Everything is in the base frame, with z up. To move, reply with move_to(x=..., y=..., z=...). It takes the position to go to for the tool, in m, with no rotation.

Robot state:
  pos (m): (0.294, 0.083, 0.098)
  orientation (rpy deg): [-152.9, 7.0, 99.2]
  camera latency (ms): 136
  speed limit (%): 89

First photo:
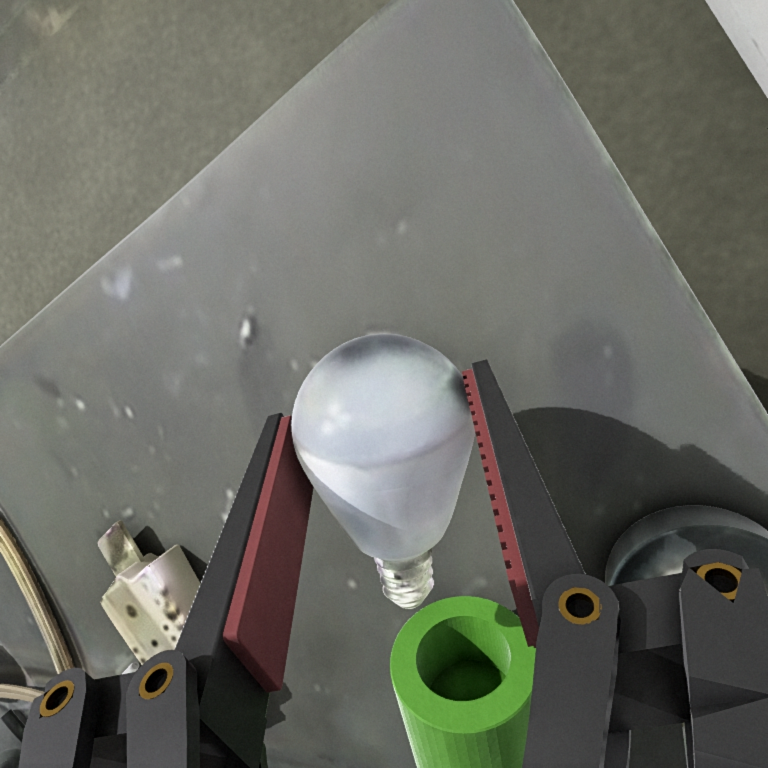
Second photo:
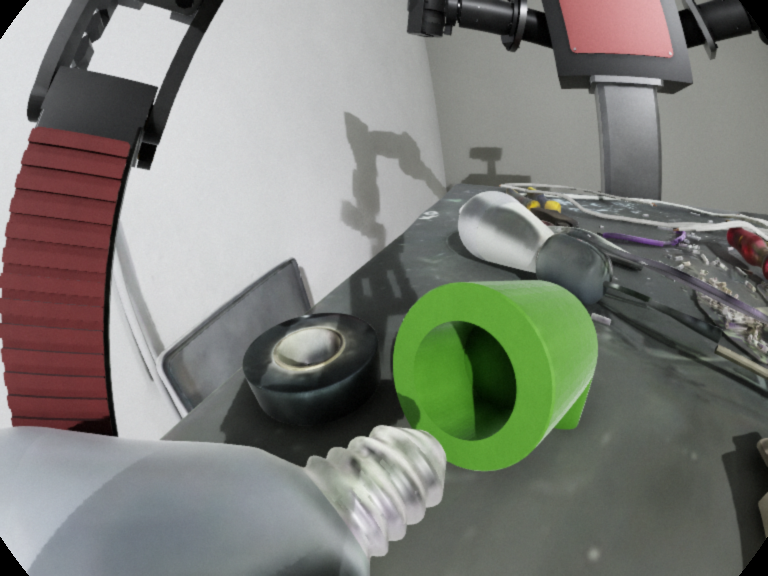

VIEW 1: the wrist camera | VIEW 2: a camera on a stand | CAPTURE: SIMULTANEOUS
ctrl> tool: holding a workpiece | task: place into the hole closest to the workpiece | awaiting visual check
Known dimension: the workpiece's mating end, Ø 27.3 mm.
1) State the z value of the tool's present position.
0.098 m
